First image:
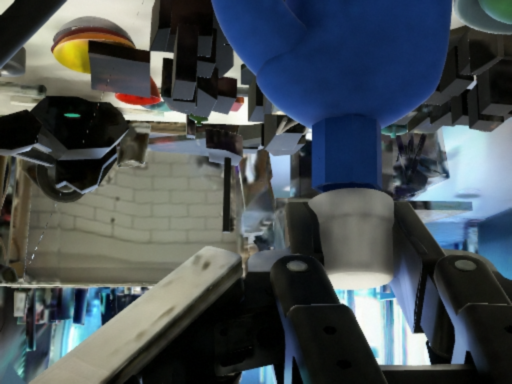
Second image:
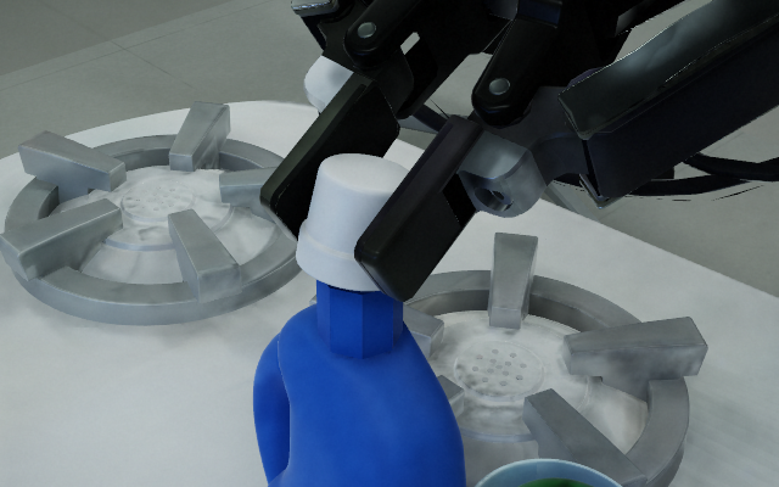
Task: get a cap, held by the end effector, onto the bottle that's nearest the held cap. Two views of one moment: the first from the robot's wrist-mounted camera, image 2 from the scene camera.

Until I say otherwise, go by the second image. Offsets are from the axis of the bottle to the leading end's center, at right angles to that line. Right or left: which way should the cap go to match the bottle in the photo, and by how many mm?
Right, 2.0 mm
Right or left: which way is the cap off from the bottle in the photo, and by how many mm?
Left, 2.0 mm
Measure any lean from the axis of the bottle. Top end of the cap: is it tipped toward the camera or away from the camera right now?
away
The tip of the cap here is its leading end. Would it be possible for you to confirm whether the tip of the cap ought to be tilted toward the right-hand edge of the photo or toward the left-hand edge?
It ought to be tilted toward the right-hand edge.
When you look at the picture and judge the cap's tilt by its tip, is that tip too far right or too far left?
The tip is too far left.
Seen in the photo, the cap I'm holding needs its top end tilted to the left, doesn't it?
Yes
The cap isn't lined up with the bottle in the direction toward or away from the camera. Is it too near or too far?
Too near
